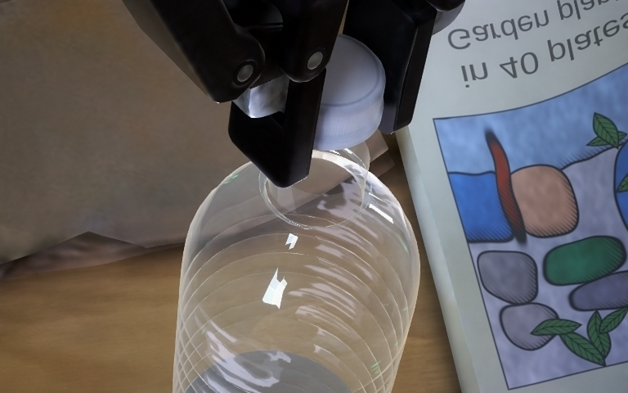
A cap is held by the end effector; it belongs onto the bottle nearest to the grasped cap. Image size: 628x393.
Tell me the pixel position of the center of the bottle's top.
[316, 180]
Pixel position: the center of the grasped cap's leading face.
[321, 106]
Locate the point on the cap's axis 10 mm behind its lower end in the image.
[326, 74]
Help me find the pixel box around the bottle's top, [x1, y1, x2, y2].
[259, 136, 372, 226]
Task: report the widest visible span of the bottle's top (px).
114
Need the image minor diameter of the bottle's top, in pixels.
89
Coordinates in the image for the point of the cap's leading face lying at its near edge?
[313, 150]
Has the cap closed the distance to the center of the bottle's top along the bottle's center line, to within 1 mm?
No
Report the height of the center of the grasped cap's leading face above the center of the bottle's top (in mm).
24
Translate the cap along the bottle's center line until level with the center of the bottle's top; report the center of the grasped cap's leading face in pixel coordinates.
[310, 170]
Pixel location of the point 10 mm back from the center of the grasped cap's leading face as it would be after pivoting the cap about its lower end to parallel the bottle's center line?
[326, 77]
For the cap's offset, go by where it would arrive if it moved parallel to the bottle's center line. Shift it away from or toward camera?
Toward
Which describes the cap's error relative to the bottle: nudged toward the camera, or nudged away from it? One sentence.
It's nudged away from the camera.
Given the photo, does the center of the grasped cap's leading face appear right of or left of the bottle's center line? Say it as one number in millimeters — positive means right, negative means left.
-2
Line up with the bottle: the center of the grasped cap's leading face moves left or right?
Right
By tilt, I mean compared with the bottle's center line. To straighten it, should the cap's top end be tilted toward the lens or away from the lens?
Toward the lens, 4.4 degrees.
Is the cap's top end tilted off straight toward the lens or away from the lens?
Away from the lens, 4.4 degrees.
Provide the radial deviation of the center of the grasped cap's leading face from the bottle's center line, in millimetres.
3
